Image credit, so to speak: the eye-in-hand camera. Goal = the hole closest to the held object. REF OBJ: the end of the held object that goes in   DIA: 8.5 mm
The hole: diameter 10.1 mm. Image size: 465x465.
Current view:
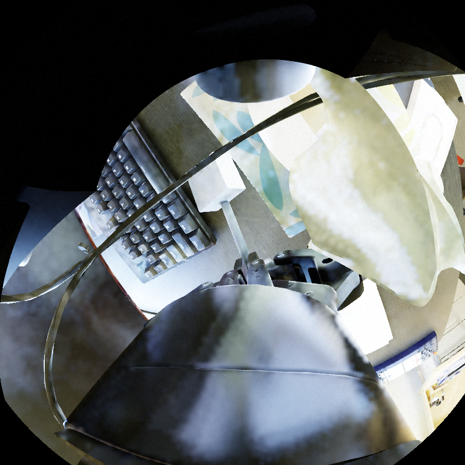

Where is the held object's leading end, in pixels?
x=223, y=200
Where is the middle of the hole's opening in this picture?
x=222, y=202
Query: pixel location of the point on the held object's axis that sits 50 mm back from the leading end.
x=242, y=248
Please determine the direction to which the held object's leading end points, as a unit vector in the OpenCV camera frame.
[-0.36, -0.92, 0.17]
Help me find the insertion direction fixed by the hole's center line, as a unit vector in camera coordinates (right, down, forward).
[-0.37, -0.91, 0.17]
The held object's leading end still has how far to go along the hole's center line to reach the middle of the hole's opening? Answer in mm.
2 mm
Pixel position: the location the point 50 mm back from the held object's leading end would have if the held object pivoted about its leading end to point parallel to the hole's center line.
x=243, y=247
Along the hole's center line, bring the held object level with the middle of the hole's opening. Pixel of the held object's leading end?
x=223, y=198
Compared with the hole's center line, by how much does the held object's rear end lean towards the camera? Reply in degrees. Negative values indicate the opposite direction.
0
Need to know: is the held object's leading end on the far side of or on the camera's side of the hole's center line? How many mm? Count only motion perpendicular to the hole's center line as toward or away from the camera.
Can't tell exactly from this view: somewhere between 12 mm to the camera's side and 2 mm to the far side. I'd look again from closer, or from another side.
